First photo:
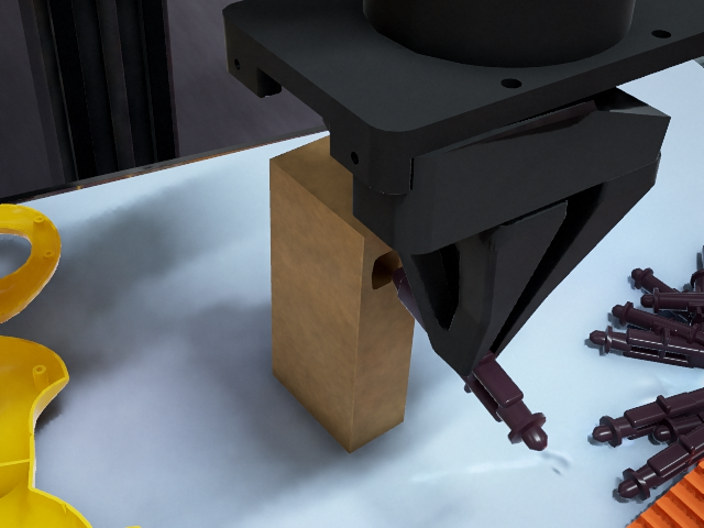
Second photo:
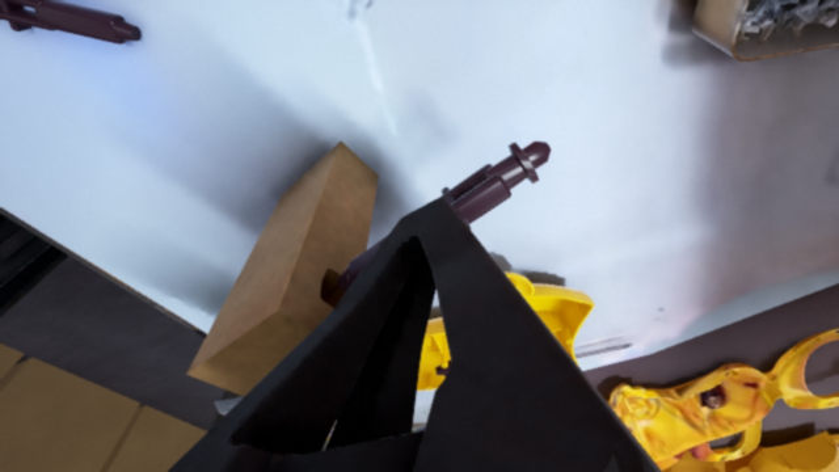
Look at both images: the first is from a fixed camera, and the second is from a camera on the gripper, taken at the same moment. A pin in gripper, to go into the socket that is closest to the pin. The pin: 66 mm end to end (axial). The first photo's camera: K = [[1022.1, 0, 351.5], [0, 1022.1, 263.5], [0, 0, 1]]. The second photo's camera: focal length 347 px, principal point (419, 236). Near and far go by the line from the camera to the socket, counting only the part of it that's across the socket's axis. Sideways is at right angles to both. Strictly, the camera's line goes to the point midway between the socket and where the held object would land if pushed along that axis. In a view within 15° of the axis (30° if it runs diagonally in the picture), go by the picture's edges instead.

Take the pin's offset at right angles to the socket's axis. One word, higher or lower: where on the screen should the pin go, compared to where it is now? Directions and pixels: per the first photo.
lower
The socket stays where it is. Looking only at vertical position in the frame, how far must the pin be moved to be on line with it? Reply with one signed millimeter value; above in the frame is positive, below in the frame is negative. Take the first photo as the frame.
-1.7 mm
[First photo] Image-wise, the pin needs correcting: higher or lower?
Lower
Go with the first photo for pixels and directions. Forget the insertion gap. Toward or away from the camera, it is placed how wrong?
Too much toward the camera
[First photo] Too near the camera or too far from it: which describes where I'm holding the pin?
Too near the camera.
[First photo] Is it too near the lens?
Yes
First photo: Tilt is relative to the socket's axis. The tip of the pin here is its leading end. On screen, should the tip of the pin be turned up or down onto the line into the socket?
down
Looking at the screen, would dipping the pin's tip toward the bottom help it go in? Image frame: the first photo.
Yes
